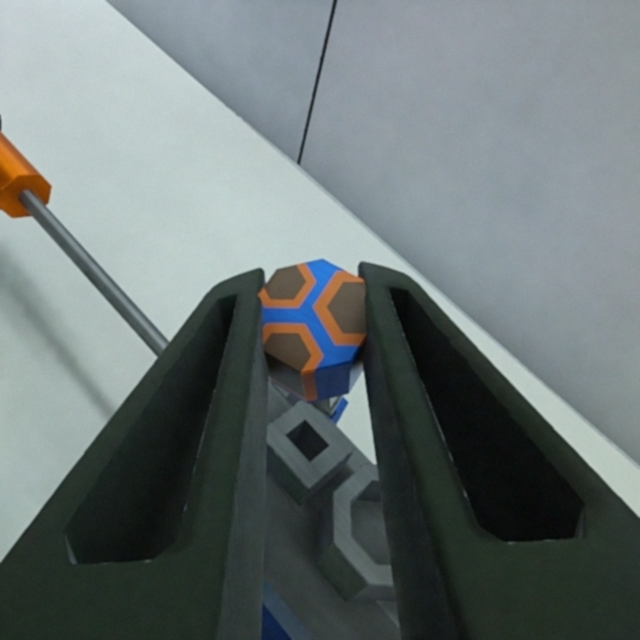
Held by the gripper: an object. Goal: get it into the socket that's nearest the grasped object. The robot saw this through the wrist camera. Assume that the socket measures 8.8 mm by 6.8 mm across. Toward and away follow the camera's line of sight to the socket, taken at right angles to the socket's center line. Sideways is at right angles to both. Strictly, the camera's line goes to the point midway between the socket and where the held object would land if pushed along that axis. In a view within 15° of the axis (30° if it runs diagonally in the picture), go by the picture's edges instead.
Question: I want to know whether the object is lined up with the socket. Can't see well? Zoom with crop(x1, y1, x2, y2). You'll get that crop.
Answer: crop(220, 270, 460, 510)
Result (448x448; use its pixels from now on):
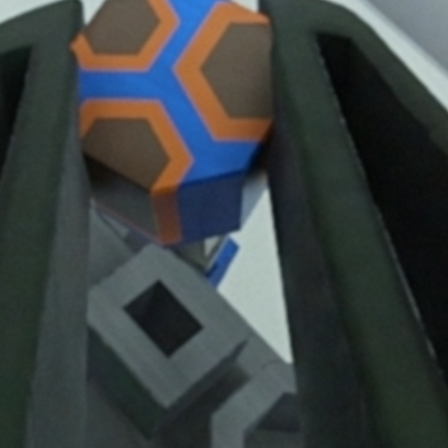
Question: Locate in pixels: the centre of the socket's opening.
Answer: [163, 317]
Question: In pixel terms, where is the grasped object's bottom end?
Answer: [188, 234]
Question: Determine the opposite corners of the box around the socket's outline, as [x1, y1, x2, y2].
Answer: [120, 278, 205, 359]
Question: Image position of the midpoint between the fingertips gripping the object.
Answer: [171, 49]
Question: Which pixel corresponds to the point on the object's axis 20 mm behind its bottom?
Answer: [182, 176]
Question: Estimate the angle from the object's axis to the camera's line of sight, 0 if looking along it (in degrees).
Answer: 15.2
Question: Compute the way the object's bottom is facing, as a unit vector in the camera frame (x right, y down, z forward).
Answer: [0.03, 0.39, 0.92]
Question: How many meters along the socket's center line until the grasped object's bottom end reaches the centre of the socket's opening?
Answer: 0.0221 m
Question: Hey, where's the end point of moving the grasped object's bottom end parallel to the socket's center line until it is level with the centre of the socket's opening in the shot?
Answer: [150, 318]
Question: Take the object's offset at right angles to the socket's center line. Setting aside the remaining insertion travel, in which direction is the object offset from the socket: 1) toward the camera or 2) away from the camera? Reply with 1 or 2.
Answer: 1
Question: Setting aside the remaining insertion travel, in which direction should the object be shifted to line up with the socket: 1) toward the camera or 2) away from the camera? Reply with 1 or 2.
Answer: 2
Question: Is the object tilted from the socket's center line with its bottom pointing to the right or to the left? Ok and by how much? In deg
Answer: 7.5 deg right
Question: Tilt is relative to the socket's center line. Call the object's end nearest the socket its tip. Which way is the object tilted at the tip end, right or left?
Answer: Right
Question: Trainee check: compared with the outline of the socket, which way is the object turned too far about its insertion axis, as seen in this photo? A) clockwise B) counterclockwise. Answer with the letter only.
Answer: B
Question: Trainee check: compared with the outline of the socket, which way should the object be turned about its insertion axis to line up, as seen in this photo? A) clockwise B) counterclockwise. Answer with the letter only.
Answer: A
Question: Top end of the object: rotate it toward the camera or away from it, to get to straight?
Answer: Away
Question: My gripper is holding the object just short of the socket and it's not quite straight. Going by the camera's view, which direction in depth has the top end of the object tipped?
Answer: Toward the camera
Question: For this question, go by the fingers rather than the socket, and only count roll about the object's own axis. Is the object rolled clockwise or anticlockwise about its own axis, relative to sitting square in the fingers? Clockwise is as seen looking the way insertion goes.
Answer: Clockwise
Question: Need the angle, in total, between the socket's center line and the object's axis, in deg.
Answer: 20.2
